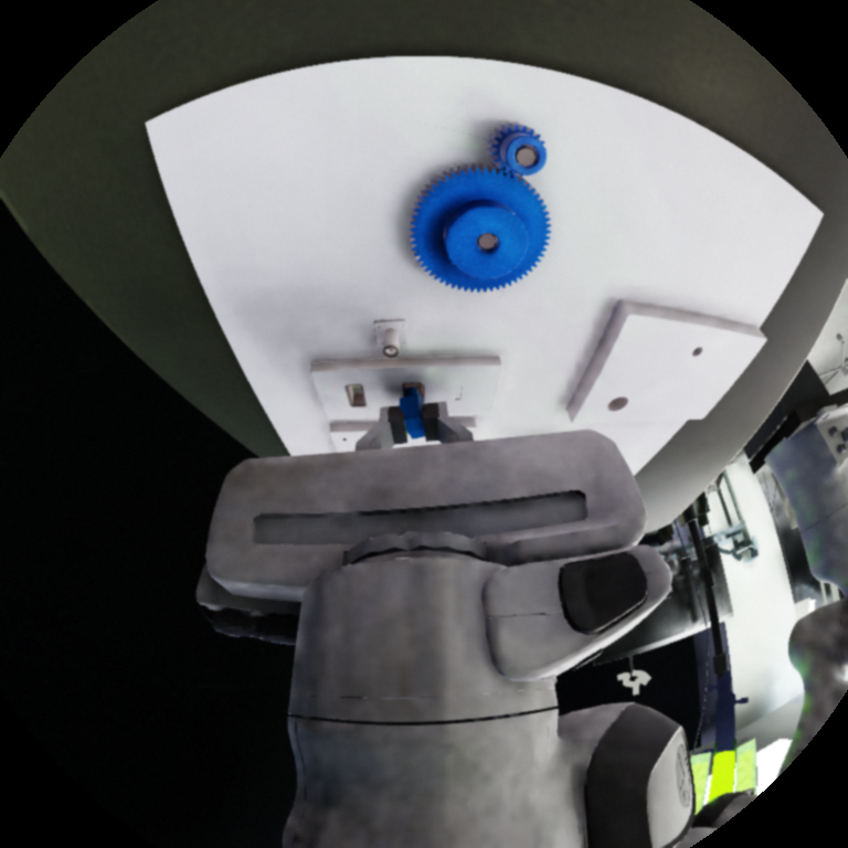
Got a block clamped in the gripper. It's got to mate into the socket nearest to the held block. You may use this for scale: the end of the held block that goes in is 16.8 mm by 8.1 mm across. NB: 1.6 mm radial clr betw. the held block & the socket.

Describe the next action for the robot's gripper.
Turn the block 19° clockwise, as seen from its tail end. Then push it straight in.
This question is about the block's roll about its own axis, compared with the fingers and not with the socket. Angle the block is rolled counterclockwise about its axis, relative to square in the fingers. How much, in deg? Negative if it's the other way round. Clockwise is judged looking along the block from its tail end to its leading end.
+15
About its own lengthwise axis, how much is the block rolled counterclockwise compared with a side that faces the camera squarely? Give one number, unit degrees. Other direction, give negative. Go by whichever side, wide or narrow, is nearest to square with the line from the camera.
+19
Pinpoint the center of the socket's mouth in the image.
(414, 394)
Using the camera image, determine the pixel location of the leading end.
(414, 395)
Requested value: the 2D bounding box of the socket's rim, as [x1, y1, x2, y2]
[404, 383, 423, 403]
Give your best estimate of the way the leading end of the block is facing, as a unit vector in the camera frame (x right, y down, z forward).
[-0.06, -0.82, 0.57]
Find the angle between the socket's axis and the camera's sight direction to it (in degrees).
50°
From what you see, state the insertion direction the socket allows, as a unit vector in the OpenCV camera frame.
[-0.04, -0.82, 0.57]
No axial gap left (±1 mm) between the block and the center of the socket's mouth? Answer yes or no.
Yes
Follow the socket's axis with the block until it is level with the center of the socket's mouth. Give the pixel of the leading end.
(414, 394)
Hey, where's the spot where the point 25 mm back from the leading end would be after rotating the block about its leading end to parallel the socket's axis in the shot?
(415, 427)
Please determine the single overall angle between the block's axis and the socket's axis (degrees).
1°
